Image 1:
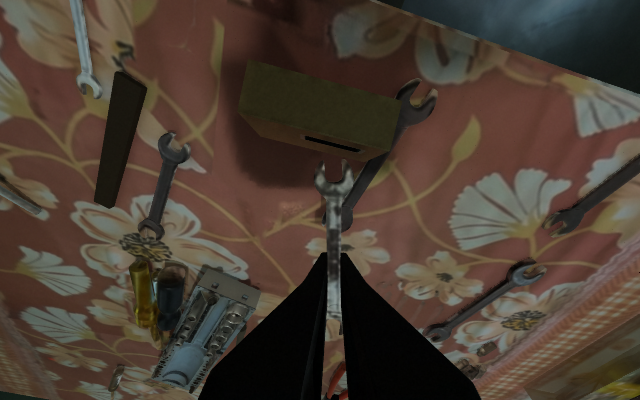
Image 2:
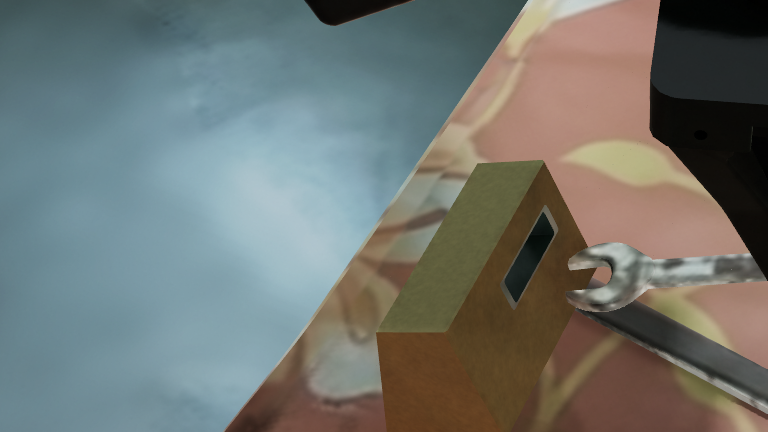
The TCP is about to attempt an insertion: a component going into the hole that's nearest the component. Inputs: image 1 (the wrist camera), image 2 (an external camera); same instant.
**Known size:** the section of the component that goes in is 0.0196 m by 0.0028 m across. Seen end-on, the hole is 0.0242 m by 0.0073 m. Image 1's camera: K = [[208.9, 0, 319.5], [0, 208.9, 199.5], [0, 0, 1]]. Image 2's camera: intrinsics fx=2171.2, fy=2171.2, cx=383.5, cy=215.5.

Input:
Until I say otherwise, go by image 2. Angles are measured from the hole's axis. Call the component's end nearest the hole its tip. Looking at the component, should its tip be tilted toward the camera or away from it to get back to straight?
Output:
away
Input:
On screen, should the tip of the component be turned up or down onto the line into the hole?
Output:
up
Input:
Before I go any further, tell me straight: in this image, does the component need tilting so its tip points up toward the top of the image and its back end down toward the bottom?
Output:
Yes
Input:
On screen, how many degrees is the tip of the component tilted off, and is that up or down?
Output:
2°, down
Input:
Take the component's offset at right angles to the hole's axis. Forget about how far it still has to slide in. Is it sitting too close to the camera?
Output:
No
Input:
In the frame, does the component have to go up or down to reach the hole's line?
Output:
It has to go up in the frame.
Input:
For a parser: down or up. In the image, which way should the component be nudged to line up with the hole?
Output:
up
